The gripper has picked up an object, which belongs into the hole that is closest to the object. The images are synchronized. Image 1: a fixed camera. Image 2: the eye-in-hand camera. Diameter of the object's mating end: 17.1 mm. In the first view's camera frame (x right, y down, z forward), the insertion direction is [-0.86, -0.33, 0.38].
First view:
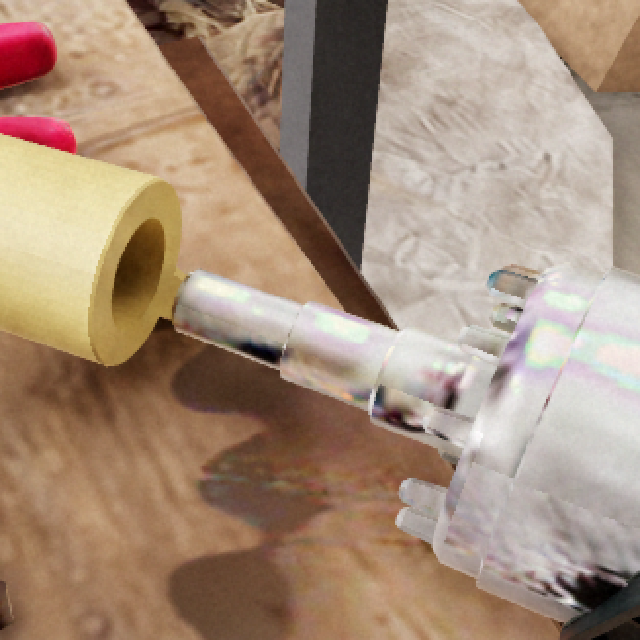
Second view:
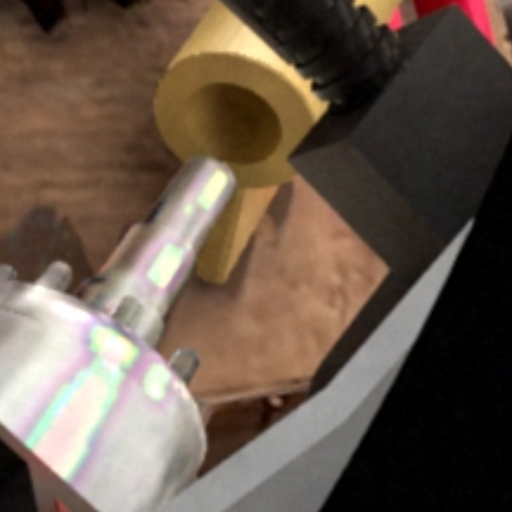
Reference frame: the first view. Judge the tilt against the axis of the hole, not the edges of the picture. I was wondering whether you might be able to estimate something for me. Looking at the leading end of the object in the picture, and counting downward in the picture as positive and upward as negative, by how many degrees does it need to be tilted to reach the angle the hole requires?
+3°
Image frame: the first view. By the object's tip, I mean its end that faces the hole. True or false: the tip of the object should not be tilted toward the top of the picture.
True
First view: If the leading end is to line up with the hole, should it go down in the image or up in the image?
up
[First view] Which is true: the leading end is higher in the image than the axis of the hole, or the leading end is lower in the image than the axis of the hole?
lower
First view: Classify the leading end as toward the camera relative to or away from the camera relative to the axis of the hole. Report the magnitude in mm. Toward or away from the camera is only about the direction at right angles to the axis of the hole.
away, 8.9 mm
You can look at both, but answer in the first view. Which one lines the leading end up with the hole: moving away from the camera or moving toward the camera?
toward
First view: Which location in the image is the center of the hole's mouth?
(139, 274)
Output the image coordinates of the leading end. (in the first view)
(184, 298)
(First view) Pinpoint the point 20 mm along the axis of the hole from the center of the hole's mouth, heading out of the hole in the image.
(247, 308)
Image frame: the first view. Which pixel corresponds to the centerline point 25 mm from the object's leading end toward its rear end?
(318, 347)
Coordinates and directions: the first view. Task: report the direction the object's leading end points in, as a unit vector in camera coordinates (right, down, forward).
[-0.87, -0.37, 0.33]
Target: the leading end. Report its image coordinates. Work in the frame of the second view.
(211, 175)
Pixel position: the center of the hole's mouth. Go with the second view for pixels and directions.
(231, 124)
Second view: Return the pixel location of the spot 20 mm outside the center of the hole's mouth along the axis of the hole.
(190, 190)
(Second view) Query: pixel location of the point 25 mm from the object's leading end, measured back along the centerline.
(152, 262)
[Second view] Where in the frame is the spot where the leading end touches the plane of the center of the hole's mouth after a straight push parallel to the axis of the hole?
(222, 157)
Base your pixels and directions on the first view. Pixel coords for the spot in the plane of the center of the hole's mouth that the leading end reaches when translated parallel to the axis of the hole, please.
(154, 289)
